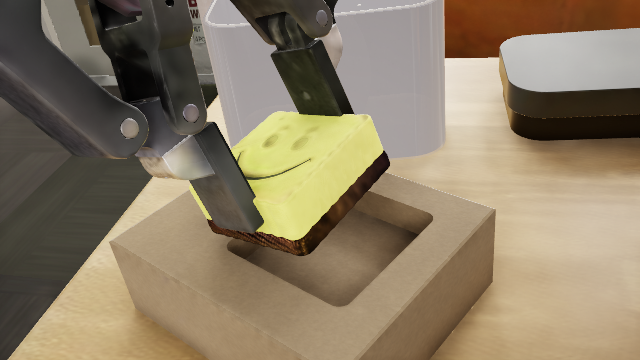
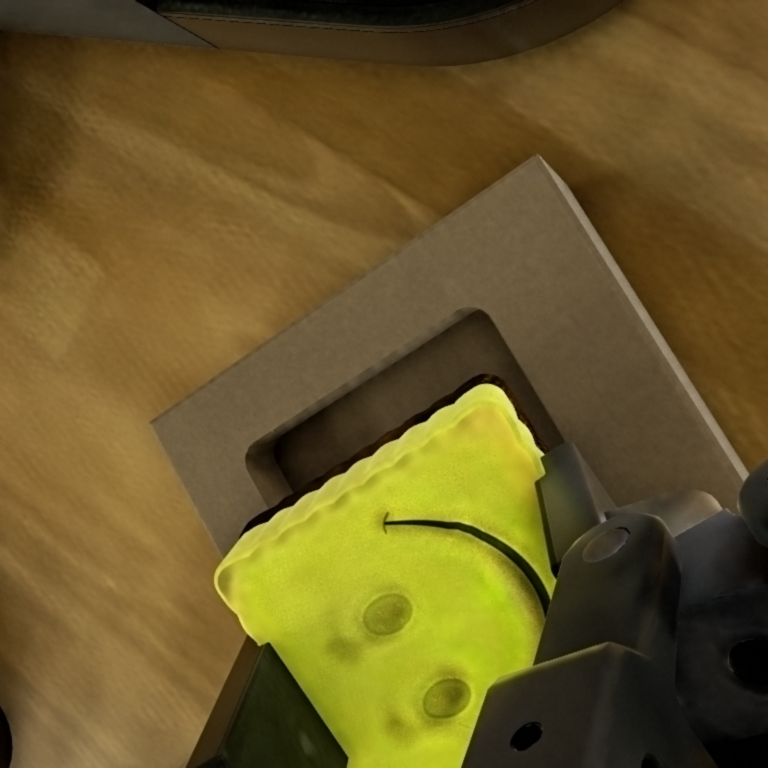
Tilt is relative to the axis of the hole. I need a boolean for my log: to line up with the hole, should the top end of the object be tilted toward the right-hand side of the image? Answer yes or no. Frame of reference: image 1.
yes
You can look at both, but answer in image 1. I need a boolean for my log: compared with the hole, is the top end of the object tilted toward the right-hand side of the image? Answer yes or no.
no
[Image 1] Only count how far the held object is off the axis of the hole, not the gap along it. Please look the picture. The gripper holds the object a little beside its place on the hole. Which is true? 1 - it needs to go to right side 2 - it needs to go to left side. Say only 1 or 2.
1
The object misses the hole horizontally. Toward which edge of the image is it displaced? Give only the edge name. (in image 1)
left
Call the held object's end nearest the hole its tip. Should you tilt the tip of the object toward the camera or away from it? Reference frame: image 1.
away
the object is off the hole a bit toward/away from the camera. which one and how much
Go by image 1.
away, 5.9 mm
